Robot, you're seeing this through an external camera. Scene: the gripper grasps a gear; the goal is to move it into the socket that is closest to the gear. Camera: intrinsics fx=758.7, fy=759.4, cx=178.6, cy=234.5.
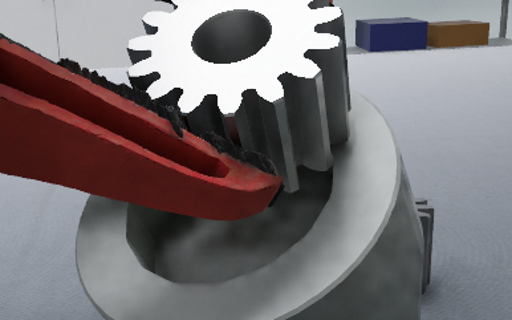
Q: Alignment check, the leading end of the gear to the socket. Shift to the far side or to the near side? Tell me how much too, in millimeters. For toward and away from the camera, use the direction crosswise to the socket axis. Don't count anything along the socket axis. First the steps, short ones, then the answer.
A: Leading end at (251, 127), socket at (224, 192)
Gap along the axis ≈ 5.5 mm
Pushed straight in, it lands at (260, 145)
Its miss has a component of 25.6 px to the far side
Scale that way ≈ 3.04 px/mm
Offset = 25.6 / 3.04 = 8.4 mm
So: Near side, 8.4 mm
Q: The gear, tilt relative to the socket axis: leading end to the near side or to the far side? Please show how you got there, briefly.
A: If it were straight, the gear would be seen about 51° from end-on
It's seen about 45° from end-on
Its tail end leans 51 - 45 = 6° to the near side, so its leading end points to the far side
So: Far side
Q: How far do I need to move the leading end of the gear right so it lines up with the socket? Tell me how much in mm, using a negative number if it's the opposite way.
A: -11.5
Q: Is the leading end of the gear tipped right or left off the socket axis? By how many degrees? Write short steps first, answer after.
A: Leading end at (251, 127)
20 mm back along its center line: (235, 56)
If it were straight, that would be at (218, 56)
The difference has a component of 15.3 px right
At about 5.12 px/mm, that's 15.3 / 5.12 = 3.0 mm
Its tail end leans asin(3.0 / 20) = 9° that way, so its leading end points left
So: Left, 9°
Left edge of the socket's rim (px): (127, 242)
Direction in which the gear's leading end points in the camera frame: [0.23, 0.58, 0.78]
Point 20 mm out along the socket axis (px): (188, 127)
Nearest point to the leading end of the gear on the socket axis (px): (215, 175)
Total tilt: 11°
